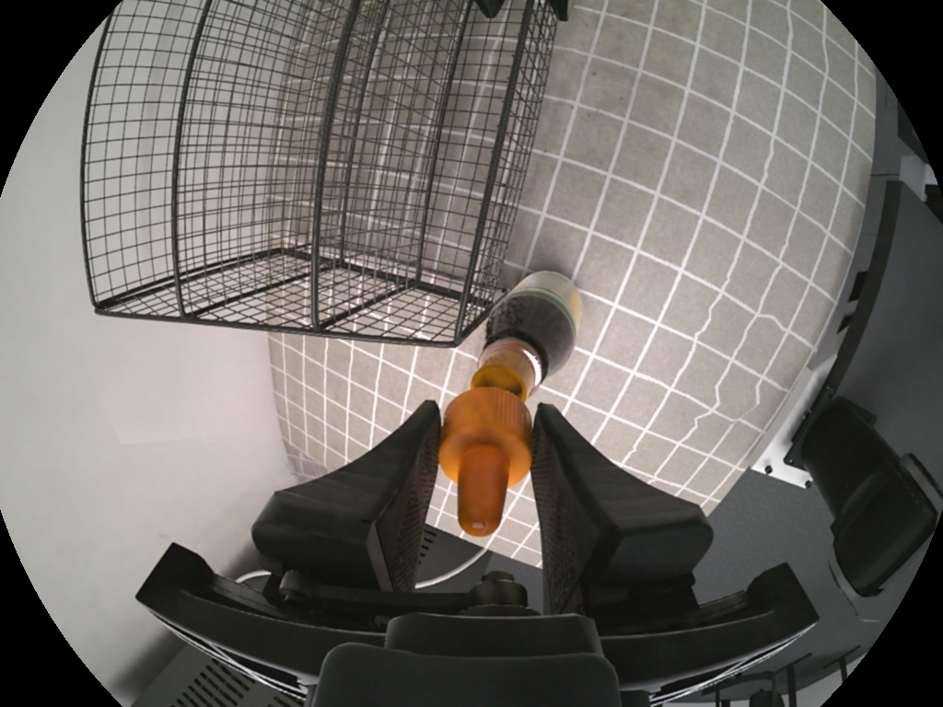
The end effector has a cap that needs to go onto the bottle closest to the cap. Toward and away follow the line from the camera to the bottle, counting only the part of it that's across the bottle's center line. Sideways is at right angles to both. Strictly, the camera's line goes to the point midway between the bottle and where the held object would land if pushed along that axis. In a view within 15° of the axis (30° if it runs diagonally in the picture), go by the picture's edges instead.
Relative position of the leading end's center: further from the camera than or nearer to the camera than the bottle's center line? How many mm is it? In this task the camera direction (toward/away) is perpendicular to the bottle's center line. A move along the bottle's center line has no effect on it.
nearer, 2.9 mm

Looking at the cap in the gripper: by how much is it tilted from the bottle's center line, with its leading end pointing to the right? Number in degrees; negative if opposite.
-14
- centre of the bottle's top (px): (498, 391)
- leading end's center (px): (487, 424)
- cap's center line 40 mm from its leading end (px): (478, 514)
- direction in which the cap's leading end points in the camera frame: [0.09, -0.44, 0.90]
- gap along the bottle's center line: 26.7 mm
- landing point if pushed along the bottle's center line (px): (506, 389)
